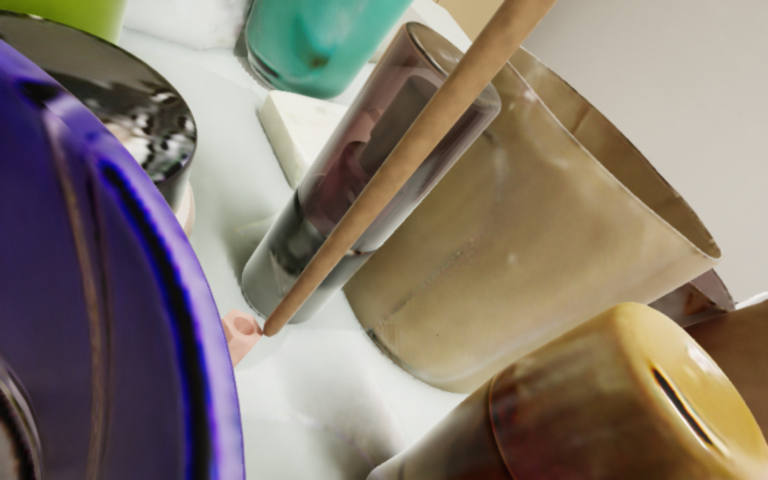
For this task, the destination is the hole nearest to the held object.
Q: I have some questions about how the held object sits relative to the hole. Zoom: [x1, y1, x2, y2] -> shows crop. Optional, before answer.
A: [200, 220, 370, 390]
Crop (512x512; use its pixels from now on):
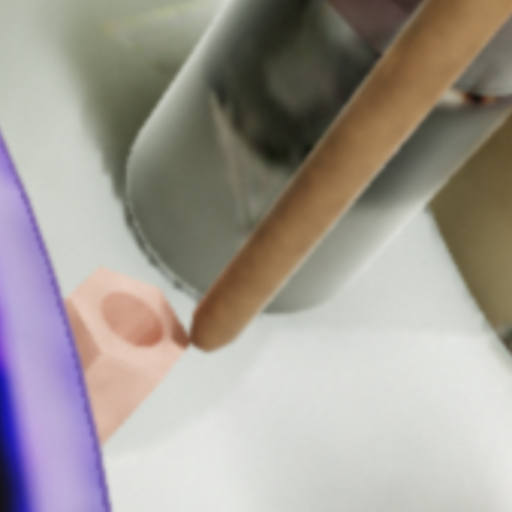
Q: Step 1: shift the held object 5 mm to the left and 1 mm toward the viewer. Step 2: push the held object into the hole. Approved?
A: Not yet. Tilt the held object's tail end 3.3 deg to the right and 8.3 deg away from the viewer, pivoting on its leading end. Then make that move, and push it straight in.
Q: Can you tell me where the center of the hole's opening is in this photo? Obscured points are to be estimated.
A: (132,319)
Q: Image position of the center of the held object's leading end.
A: (204,338)
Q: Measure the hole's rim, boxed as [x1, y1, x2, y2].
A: [101, 291, 163, 347]
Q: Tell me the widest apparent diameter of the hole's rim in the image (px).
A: 72
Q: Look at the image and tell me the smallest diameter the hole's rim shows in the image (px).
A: 43
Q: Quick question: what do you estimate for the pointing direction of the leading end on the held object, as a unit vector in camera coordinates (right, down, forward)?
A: [-0.60, 0.70, 0.38]
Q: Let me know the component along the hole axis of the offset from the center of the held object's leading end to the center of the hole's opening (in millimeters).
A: 2
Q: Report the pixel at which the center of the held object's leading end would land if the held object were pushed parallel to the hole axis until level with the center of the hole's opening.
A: (191,353)
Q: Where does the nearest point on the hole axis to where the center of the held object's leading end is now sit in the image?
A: (145,304)
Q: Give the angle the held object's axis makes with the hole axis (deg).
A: 8.9
